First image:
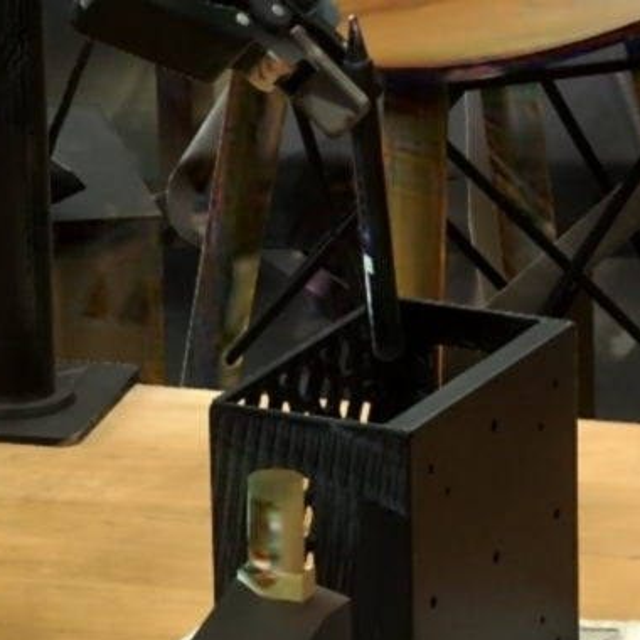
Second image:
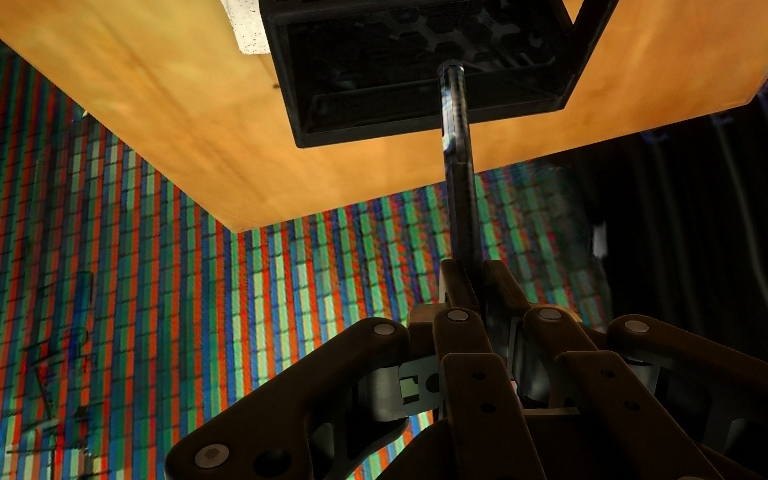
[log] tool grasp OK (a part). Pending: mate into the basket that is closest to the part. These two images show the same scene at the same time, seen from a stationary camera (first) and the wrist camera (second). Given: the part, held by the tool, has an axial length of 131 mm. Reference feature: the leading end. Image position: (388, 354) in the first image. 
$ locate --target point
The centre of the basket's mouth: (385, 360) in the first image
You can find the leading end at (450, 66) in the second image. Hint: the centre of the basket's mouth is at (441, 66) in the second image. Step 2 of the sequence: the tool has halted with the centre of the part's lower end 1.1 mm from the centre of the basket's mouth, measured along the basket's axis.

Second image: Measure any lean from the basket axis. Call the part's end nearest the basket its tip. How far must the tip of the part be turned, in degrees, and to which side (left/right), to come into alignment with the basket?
8.7 degrees, left

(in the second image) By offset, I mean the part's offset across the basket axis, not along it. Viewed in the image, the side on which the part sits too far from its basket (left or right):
Right

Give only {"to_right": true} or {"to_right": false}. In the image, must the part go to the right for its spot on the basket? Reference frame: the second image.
{"to_right": false}
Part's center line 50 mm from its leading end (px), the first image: (375, 228)
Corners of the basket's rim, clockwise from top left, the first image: (222, 401), (387, 298), (543, 320), (384, 426)
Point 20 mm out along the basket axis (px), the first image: (384, 306)
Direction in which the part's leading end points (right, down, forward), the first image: [0.09, 0.87, 0.48]
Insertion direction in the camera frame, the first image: [0.01, 0.94, 0.35]
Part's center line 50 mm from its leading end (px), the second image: (459, 172)
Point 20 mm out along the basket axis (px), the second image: (453, 105)
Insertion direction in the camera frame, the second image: [-0.18, -0.90, 0.40]
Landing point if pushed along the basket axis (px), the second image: (449, 64)
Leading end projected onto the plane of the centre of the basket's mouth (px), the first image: (389, 357)

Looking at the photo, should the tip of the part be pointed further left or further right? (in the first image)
It should be pointed further left.

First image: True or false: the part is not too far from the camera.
False

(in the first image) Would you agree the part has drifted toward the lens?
No
